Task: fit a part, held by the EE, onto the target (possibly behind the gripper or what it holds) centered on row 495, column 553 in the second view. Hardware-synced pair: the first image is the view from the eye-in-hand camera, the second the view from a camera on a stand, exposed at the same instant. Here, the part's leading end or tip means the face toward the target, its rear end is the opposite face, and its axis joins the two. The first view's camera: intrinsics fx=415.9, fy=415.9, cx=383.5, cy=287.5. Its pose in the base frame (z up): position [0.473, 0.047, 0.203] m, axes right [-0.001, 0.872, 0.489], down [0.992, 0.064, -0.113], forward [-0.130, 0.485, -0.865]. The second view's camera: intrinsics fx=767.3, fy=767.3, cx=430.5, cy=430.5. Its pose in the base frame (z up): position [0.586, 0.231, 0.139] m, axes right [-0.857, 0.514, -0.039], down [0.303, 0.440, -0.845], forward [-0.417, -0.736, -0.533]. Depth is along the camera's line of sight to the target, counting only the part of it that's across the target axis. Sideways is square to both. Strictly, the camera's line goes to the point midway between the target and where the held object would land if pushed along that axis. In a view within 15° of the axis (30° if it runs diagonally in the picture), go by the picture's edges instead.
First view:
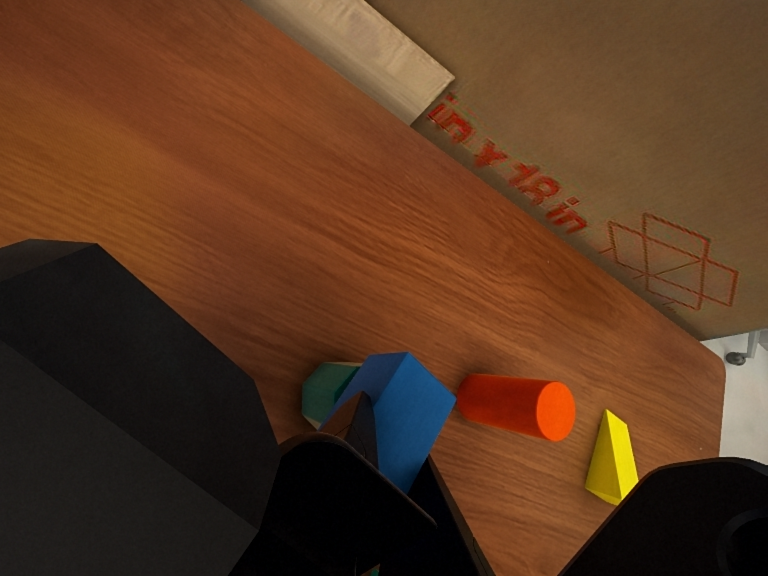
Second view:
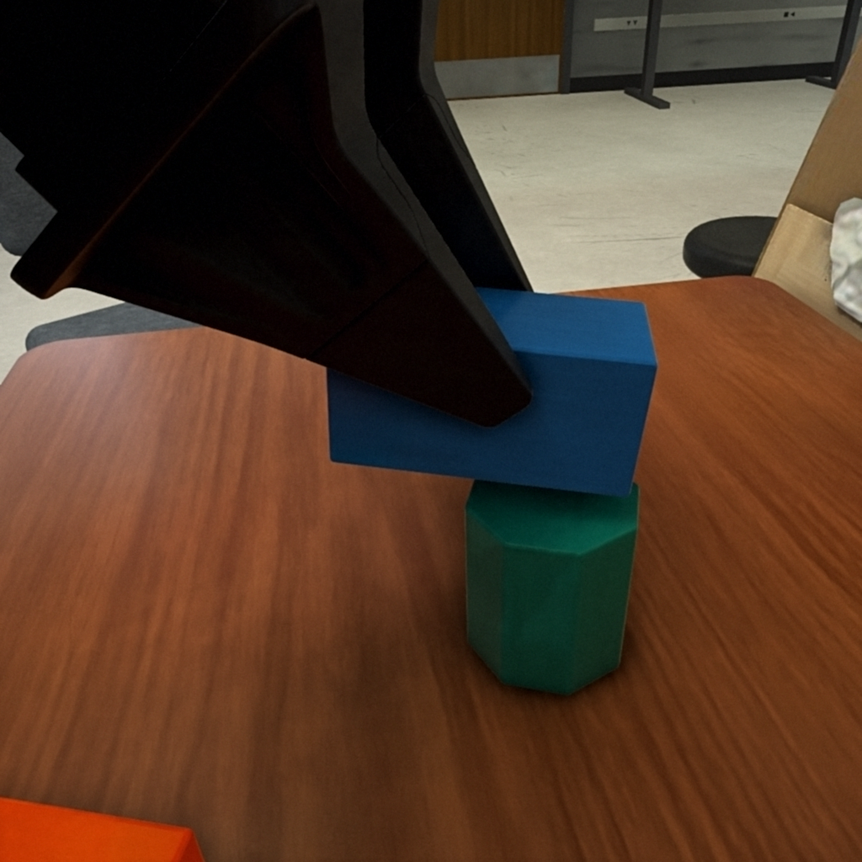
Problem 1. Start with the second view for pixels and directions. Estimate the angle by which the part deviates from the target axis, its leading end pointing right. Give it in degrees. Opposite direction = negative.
-4
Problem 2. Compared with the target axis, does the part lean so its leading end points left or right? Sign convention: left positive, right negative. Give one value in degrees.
4
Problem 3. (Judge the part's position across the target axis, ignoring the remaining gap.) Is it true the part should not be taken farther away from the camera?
Yes
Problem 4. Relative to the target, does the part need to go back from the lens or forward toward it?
Forward toward the lens, 5.4 mm.
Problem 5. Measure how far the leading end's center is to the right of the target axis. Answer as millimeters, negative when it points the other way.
-14.9
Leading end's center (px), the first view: [352, 436]
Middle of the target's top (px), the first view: [371, 407]
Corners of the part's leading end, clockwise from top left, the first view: [368, 353], [413, 395], [334, 529], [276, 488]
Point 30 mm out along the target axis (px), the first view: [410, 419]
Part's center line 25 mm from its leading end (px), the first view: [386, 445]
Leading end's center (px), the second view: [482, 442]
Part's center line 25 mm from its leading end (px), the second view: [492, 334]
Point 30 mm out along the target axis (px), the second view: [560, 367]
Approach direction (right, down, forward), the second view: [0.04, 0.85, 0.53]
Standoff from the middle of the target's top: 9.1 mm
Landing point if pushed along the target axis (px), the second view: [483, 477]
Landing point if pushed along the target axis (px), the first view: [343, 432]
